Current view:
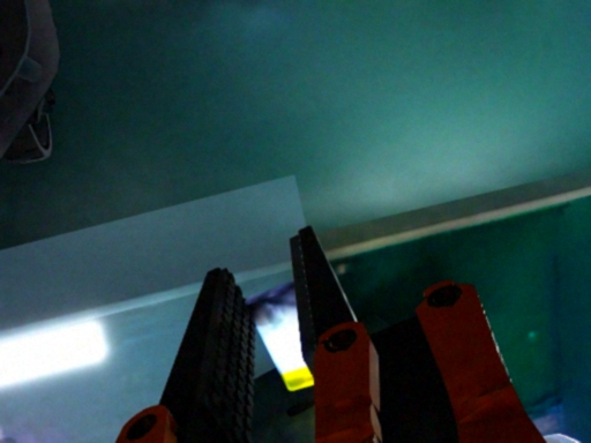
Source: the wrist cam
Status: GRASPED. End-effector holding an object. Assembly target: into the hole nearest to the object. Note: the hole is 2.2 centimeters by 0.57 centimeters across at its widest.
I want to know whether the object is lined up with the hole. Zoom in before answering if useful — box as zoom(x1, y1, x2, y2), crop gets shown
zoom(240, 213, 470, 443)
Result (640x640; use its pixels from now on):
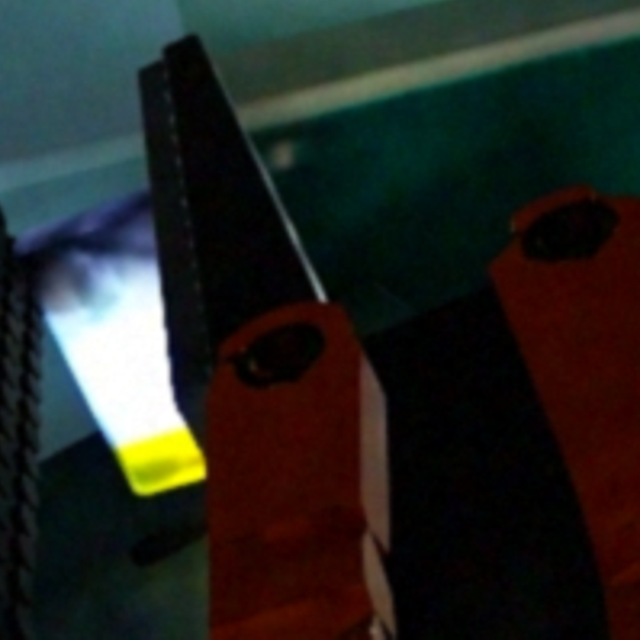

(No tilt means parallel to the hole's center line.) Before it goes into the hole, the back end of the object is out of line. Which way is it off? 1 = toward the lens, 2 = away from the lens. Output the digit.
2

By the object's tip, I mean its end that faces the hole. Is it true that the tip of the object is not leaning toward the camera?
No

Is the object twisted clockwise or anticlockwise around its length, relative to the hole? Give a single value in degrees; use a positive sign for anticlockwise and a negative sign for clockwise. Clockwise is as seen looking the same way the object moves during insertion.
-30

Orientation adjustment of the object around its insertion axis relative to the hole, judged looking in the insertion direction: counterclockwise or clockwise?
counterclockwise

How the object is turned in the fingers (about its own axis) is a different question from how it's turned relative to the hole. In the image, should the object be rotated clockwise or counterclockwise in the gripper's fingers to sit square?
counterclockwise

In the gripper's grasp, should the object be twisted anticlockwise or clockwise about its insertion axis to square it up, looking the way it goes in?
Anticlockwise

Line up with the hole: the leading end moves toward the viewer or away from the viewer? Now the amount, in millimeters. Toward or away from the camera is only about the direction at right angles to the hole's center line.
2 mm away

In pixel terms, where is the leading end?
(222, 468)

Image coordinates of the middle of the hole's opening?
(218, 512)

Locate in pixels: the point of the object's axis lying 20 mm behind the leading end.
(145, 314)

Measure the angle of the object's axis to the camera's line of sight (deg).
64

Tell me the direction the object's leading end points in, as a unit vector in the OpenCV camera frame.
[0.43, 0.89, 0.18]

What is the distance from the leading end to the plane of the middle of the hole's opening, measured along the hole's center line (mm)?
6

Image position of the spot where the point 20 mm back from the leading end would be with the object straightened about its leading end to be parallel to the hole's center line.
(151, 316)

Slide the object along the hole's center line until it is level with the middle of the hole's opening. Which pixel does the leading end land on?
(242, 510)
